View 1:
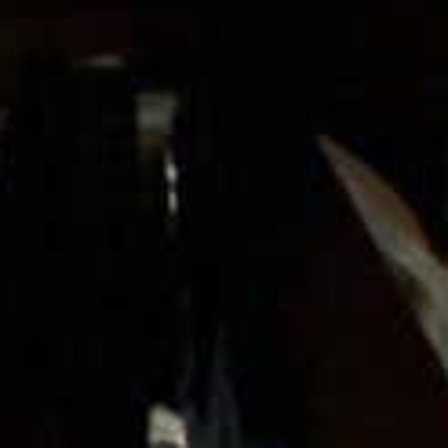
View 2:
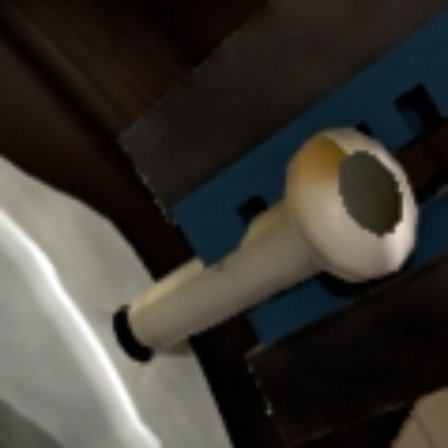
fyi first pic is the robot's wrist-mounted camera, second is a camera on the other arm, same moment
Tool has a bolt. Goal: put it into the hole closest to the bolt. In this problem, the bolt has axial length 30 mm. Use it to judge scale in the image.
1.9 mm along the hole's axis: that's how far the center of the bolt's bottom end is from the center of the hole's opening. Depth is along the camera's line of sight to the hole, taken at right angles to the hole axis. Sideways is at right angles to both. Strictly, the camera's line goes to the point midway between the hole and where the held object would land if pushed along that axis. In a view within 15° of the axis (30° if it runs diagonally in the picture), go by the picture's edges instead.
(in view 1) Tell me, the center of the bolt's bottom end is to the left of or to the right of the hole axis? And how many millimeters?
0.1 mm left

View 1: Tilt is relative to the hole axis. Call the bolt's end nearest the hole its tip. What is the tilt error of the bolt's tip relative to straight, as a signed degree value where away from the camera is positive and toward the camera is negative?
-17°

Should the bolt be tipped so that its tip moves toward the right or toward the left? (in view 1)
Its tip should move toward the right.

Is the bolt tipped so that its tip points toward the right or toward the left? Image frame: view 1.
Its tip points toward the left.

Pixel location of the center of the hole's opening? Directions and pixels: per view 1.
(149, 145)

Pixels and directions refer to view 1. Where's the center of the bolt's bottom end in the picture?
(148, 155)

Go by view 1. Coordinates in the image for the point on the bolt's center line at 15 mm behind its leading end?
(152, 286)

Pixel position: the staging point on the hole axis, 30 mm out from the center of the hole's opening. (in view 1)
(136, 366)

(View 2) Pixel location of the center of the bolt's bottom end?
(150, 322)

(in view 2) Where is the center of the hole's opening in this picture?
(137, 333)

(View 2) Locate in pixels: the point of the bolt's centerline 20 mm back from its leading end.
(277, 249)

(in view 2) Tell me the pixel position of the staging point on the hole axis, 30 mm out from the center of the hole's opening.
(412, 128)

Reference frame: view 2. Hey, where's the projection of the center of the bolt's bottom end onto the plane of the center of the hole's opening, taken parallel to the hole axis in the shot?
(136, 332)

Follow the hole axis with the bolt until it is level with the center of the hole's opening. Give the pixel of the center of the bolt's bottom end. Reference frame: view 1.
(148, 144)

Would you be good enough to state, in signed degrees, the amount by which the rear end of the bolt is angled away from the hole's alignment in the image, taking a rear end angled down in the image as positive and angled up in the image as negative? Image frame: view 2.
+2°
